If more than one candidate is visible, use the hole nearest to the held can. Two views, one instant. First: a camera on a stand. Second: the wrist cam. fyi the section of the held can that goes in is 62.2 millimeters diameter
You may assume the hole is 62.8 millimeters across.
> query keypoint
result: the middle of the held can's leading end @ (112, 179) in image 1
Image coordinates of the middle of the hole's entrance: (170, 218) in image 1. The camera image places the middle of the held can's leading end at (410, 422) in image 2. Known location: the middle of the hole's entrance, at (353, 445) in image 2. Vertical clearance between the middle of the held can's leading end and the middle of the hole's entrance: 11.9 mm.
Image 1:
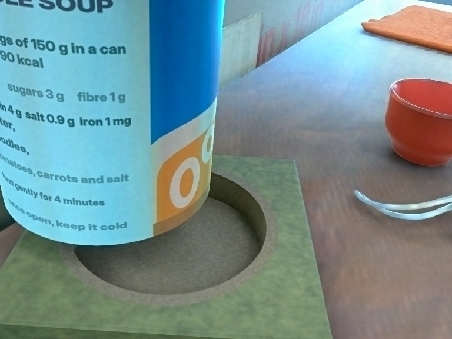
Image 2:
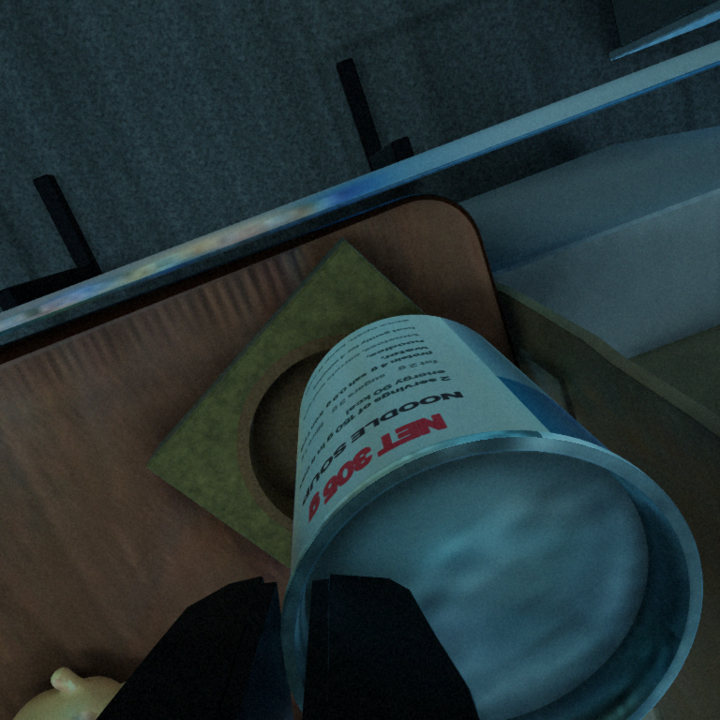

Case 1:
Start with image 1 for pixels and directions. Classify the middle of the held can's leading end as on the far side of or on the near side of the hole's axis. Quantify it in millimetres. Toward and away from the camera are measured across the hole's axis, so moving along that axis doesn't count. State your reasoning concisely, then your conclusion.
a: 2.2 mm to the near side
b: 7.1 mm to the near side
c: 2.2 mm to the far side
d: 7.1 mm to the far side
Image 1: leading end at (112, 179), hole at (170, 218)
Image 2: leading end at (410, 422), hole at (353, 445)
Let g be the gap along the axis, d the offset away from image 1's camera, and s the offset to the right in image 1
s ≈ -17.9 mm
In image 1 it looks 12.8 mm out along the axis: 0.77 g + 0.64 d + 0.05 s = 12.8
In image 2 it looks 16.8 mm across the axis (right is positive): 0.78 d - 0.63 s = 16.8
Solving: g = 11.9 mm, d = 7.1 mm
Answer: d
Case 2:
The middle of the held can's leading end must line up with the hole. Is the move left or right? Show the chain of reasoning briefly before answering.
Leading end at (112, 179), hole at (170, 218)
Gap along the axis ≈ 11.9 mm
Pushed straight in, it lands at (114, 208)
Its miss has a component of 55.3 px left
Scale that way ≈ 3.09 px/mm
Offset = 55.3 / 3.09 = 17.9 mm
Answer: right
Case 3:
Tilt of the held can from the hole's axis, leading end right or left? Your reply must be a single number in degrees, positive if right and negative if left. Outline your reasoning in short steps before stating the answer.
Leading end at (112, 179)
50 mm back along its center line: (101, 17)
If it were straight, that would be at (96, 17)
The difference has a component of 4.1 px right
At about 4.07 px/mm, that's 4.1 / 4.07 = 1.0 mm
Its back end leans asin(1.0 / 50) = 1° that way, so its leading end points left
Answer: -1
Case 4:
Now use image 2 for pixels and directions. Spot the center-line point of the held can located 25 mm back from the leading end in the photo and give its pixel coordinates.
(427, 464)
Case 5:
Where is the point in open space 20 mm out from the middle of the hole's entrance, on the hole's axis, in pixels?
(358, 476)
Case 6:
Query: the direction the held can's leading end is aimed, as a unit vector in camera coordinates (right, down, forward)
[-0.08, -0.29, 0.95]
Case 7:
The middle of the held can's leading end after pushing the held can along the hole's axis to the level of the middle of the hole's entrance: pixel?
(403, 407)
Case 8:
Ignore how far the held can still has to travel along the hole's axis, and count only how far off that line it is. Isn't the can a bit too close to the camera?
Yes
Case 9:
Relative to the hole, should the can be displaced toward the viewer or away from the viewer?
Away from the viewer
